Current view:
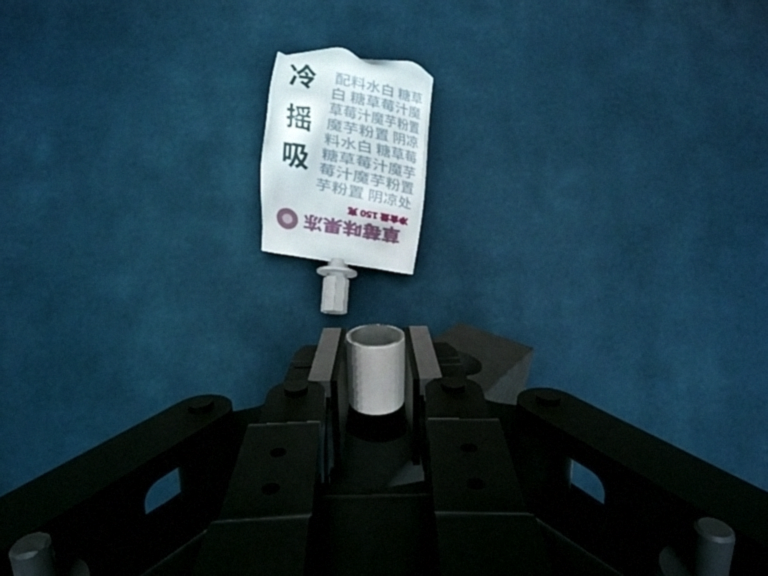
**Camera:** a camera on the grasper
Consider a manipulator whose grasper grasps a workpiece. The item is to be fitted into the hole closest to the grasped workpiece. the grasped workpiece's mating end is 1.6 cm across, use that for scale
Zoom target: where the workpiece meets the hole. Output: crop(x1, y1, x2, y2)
crop(280, 320, 470, 510)
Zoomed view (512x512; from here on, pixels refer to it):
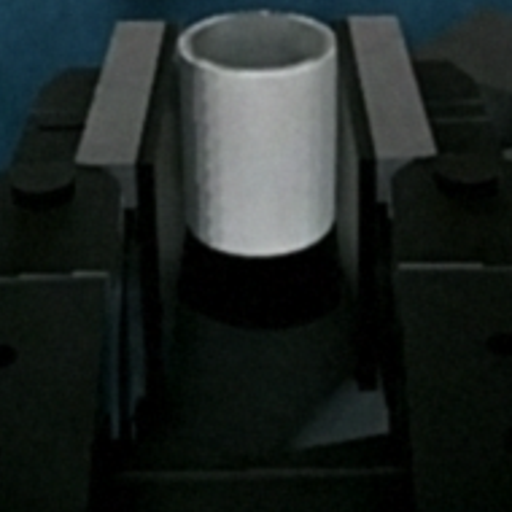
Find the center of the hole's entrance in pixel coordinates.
(254, 274)
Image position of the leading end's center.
(259, 218)
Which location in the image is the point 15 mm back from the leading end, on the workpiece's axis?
(258, 89)
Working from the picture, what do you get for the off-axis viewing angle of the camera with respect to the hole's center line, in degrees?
56.7°
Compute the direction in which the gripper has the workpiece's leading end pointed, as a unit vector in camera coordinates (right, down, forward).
[0.01, 0.95, 0.32]
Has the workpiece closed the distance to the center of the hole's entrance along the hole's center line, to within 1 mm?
No
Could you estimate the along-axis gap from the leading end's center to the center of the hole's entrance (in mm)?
8.0 mm
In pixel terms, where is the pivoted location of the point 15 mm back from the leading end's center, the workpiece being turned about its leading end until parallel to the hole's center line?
(276, 91)
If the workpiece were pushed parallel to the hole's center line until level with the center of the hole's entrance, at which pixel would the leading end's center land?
(251, 282)
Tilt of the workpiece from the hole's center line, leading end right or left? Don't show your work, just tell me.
Right
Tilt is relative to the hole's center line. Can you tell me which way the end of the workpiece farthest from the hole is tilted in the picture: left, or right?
Left
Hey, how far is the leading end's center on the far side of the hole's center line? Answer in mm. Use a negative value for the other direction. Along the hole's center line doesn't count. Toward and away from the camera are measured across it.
-1.7
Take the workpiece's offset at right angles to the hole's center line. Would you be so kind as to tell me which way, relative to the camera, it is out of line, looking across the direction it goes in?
Toward the camera
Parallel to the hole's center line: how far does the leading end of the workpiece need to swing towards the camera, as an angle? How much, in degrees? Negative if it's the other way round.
-1.0
